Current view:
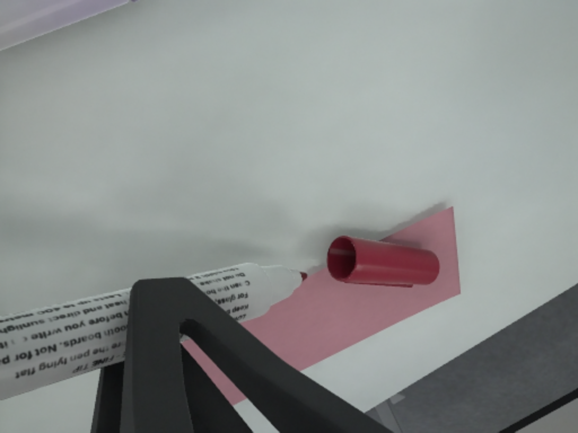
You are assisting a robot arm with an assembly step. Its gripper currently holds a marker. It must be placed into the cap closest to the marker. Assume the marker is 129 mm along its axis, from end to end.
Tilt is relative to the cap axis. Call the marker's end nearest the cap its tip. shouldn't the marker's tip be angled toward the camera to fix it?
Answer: yes
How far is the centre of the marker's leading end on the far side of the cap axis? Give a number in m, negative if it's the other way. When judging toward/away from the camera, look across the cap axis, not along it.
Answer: +0.0049
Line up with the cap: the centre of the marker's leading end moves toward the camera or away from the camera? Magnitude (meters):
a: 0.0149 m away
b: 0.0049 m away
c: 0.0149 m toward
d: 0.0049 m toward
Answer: d
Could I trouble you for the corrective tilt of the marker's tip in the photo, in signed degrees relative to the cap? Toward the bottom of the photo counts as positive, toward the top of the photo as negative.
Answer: +13°
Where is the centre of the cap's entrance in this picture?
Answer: (341, 258)
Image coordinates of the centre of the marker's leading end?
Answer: (307, 274)
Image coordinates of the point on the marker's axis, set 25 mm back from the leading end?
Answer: (253, 289)
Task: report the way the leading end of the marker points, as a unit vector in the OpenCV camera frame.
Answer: [0.67, -0.10, 0.74]
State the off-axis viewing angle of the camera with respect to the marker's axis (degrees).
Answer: 42°
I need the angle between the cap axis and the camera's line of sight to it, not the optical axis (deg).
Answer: 48°
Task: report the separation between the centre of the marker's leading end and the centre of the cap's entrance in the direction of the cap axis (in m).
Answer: 0.0101 m
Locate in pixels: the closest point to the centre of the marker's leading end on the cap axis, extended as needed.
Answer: (318, 255)
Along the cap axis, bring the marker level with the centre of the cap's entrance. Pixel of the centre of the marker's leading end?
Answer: (330, 276)
